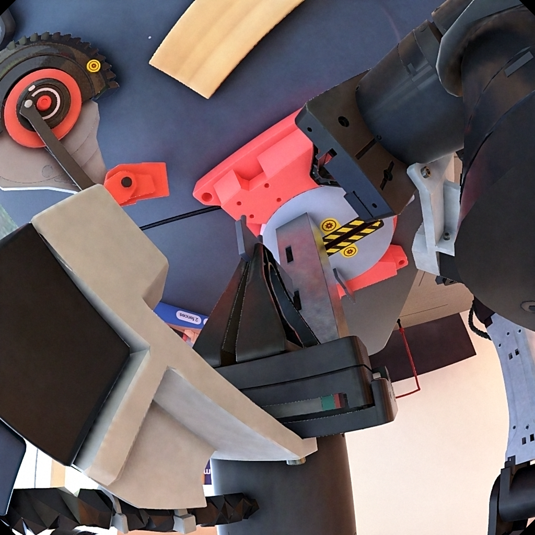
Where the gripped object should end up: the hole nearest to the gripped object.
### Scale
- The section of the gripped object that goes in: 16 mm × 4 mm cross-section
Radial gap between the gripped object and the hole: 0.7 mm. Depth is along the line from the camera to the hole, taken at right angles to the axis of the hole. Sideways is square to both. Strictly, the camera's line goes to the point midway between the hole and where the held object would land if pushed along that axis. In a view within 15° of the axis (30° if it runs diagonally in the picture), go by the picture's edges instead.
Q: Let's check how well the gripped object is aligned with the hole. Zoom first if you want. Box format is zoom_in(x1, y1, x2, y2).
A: zoom_in(230, 240, 330, 340)
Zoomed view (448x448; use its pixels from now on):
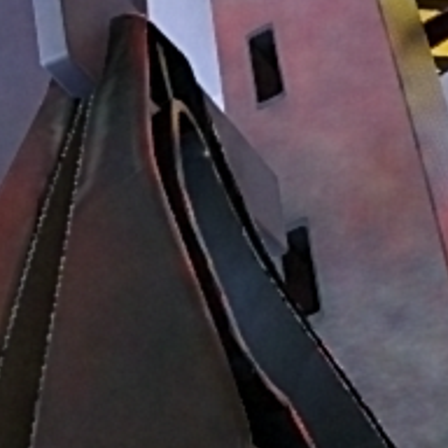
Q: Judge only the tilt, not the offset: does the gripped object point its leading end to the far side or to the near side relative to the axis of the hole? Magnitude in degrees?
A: 4° to the far side
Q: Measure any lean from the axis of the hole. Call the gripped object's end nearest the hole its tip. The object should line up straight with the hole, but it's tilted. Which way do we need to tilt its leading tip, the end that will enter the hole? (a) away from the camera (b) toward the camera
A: b
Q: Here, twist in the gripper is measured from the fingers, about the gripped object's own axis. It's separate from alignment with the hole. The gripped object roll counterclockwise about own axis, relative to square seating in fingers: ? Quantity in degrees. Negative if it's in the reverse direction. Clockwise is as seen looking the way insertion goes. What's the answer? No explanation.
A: 1
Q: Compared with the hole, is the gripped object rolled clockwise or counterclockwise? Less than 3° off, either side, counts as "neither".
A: neither
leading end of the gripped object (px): [273, 218]
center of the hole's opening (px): [298, 272]
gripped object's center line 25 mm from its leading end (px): [198, 136]
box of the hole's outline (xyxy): [278, 223, 320, 323]
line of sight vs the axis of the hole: 40°
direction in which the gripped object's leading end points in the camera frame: [0.49, 0.53, 0.69]
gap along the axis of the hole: 11.6 mm
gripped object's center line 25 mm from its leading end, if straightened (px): [186, 137]
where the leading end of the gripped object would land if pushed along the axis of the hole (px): [308, 251]
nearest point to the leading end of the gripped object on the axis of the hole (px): [263, 240]
